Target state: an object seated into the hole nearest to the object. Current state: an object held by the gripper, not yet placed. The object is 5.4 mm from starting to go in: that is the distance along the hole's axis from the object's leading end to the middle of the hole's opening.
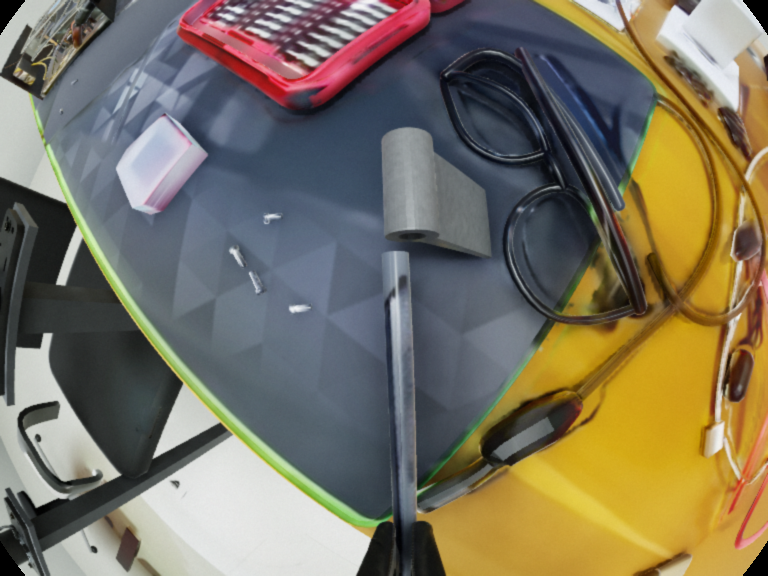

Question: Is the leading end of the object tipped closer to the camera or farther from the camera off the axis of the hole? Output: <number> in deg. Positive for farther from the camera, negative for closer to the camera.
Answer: 0

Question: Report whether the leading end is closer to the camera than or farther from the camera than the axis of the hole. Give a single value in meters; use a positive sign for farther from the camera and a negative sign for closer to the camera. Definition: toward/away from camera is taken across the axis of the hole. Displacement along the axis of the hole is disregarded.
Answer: -0.0040

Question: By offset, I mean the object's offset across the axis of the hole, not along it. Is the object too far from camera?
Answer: No

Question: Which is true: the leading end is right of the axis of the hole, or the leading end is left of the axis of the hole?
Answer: left

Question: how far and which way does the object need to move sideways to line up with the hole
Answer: 4.9 mm right

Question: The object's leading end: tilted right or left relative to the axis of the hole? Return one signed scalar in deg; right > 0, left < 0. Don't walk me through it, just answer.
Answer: -1

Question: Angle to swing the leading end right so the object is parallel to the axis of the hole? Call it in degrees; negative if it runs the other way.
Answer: 1
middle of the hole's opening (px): (412, 236)
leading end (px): (395, 253)
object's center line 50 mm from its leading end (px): (402, 437)
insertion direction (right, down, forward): [-0.03, -1.00, 0.07]
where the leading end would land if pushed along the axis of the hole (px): (394, 233)
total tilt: 1 degree
